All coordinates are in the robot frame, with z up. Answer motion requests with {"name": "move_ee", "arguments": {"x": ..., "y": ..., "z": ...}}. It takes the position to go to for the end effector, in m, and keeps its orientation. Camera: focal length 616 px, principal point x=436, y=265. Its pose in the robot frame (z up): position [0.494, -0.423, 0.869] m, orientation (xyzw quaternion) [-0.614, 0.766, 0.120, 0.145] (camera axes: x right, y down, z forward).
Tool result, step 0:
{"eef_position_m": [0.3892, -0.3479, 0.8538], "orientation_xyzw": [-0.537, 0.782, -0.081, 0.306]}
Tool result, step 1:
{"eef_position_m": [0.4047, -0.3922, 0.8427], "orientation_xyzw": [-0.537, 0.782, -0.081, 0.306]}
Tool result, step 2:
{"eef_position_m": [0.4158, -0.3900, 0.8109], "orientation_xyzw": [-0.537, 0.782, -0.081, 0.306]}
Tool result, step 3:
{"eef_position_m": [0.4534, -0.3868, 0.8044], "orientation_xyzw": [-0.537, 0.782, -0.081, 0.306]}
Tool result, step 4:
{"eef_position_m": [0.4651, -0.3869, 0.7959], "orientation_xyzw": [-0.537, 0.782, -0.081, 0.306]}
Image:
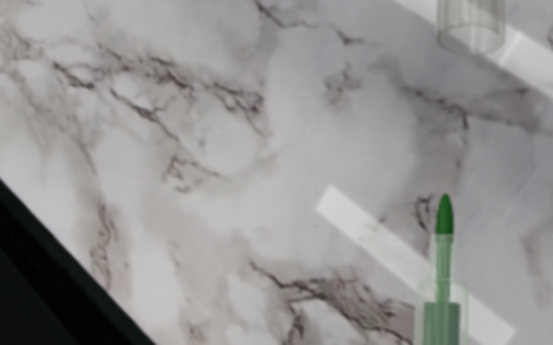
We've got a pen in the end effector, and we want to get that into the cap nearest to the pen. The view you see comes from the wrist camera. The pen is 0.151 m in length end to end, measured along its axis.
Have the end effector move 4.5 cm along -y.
{"name": "move_ee", "arguments": {"x": 0.4651, "y": -0.4319, "z": 0.7959}}
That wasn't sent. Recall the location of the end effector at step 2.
[0.4158, -0.3900, 0.8109]
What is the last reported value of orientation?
[-0.537, 0.782, -0.081, 0.306]
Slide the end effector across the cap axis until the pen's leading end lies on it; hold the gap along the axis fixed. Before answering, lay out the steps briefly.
Now at [0.4651, -0.3869, 0.7959]
Move by [-0.0007, -0.0029, -0.0009]
x: 0.4651 - 0.0007 = 0.4644
y: -0.3869 - 0.0029 = -0.3898
z: 0.7959 - 0.0009 = 0.7950
Final answer: {"name": "move_ee", "arguments": {"x": 0.4644, "y": -0.3898, "z": 0.7950}}
